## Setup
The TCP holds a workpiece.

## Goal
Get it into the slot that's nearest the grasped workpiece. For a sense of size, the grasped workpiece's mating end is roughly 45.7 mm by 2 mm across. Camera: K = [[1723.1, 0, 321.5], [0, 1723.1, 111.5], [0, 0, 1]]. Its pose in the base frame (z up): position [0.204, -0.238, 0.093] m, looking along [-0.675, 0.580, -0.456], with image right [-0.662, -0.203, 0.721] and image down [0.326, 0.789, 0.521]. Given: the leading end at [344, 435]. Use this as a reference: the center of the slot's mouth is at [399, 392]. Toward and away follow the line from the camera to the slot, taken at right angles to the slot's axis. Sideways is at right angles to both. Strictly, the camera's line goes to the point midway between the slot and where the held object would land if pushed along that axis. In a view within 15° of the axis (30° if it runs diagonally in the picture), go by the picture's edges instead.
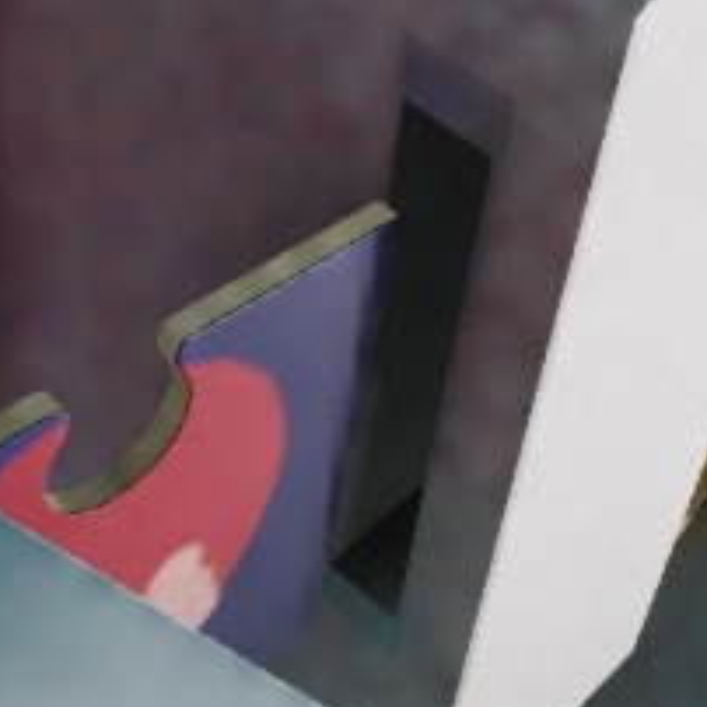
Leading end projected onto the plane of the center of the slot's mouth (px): [378, 408]
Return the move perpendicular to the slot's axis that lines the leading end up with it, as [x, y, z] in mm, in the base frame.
[0.5, -3.2, 1.5]
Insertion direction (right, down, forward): [0.68, -0.44, 0.58]
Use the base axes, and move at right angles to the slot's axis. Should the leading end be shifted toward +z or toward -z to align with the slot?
+z
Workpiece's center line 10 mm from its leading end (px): [239, 505]
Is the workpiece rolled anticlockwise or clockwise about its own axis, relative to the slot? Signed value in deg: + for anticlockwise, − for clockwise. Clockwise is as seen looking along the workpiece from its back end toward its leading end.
-1
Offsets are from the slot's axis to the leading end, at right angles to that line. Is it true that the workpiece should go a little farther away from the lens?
No
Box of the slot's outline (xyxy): [329, 97, 493, 622]
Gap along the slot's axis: 3.6 mm
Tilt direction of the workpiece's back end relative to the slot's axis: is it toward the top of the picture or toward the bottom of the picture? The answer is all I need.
Up
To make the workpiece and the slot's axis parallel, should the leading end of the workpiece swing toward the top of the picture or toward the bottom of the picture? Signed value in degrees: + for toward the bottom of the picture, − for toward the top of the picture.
-5
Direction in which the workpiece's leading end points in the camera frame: [0.73, -0.37, 0.58]
